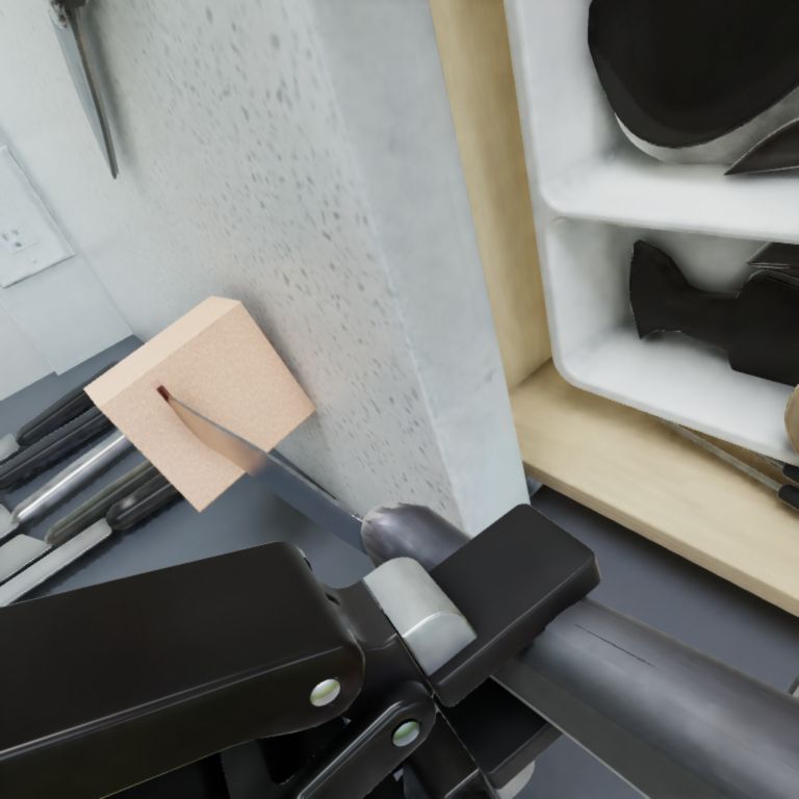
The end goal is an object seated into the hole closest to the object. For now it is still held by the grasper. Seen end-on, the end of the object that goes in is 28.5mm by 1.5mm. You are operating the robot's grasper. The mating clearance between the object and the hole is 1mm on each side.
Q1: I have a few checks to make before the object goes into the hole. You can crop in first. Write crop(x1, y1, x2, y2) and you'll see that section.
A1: crop(120, 350, 280, 510)
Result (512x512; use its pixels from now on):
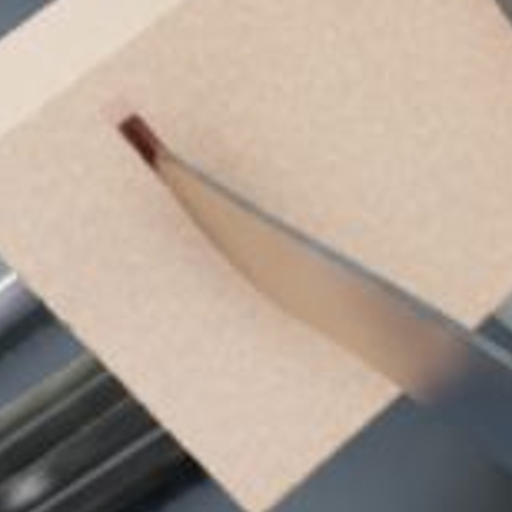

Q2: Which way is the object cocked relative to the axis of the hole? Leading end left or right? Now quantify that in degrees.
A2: left, 4 degrees

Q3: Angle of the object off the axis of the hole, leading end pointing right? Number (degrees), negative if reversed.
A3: -4

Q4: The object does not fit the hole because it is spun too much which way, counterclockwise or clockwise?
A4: clockwise

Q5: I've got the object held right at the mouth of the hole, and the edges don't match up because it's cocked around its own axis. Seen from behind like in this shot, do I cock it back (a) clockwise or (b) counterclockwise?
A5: b

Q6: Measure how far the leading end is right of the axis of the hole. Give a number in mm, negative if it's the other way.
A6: -1.0

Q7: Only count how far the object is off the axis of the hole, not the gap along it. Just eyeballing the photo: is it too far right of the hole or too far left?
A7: It's too far left.

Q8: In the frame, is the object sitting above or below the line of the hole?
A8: Below

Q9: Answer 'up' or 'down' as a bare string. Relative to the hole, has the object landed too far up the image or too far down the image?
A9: down
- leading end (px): [186, 206]
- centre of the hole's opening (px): [192, 197]
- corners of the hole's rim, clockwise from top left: [115, 127], [134, 112], [265, 262], [247, 277]
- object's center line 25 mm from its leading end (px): [248, 246]
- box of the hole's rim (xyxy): [115, 112, 265, 277]
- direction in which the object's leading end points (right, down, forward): [-0.63, -0.20, 0.75]
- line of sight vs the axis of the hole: 20 degrees
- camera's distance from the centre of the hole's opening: 28.7 cm
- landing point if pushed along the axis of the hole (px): [186, 205]
